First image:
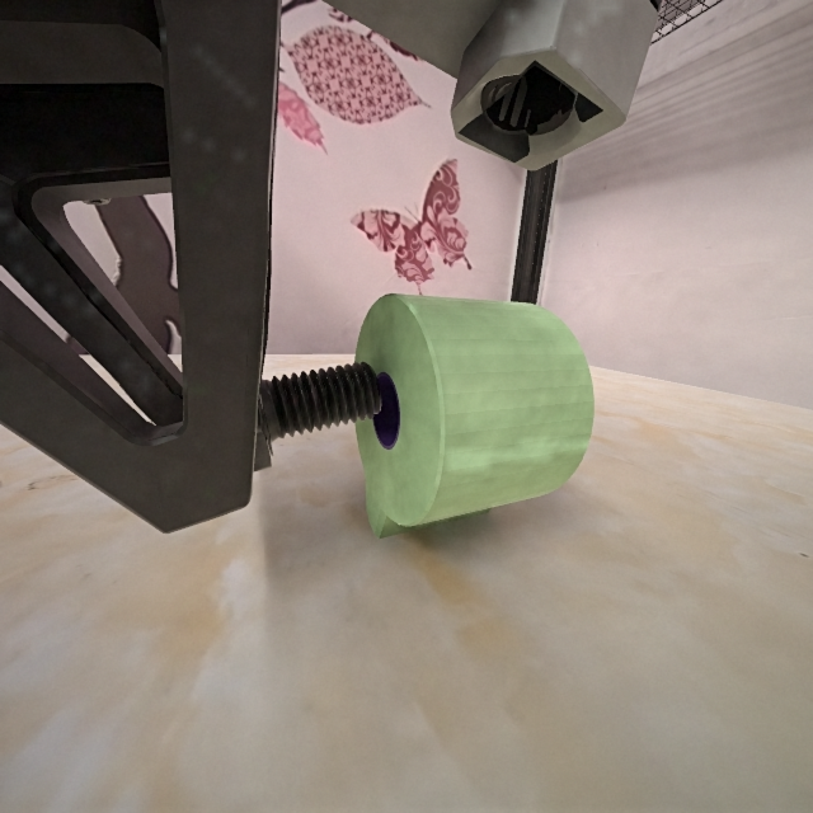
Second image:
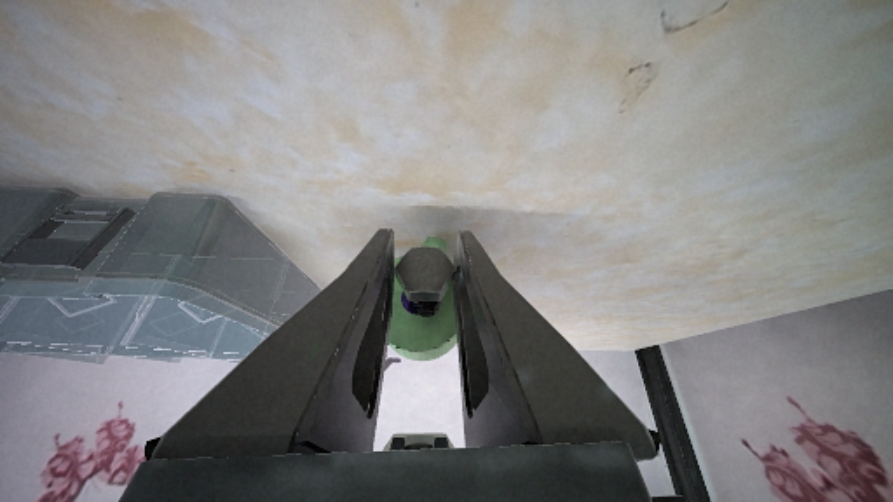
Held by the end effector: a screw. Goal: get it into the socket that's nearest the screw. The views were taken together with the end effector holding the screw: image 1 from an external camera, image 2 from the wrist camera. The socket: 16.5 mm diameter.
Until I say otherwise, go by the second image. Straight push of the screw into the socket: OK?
Not yet. Tilt the screw's rear end 3.1° to the left and 7.9° nearer to the camera, pivoting on its leading end. Shift the screw 0.0033 m to the left and 0.0055 m further from the camera. Then push it straight in.

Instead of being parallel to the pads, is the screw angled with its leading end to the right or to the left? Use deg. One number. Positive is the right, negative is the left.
2.5
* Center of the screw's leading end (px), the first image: (372, 388)
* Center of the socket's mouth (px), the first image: (384, 410)
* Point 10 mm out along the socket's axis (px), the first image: (342, 414)
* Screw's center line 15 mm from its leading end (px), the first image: (309, 400)
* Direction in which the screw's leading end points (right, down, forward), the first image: [0.91, -0.20, 0.36]
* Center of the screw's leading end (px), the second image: (427, 305)
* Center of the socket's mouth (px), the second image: (419, 297)
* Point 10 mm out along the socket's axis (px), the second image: (417, 290)
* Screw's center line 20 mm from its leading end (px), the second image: (426, 285)
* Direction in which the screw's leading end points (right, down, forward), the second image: [-0.04, 0.60, 0.80]
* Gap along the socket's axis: 0.0014 m
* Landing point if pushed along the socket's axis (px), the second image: (427, 306)
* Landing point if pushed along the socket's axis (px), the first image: (378, 387)
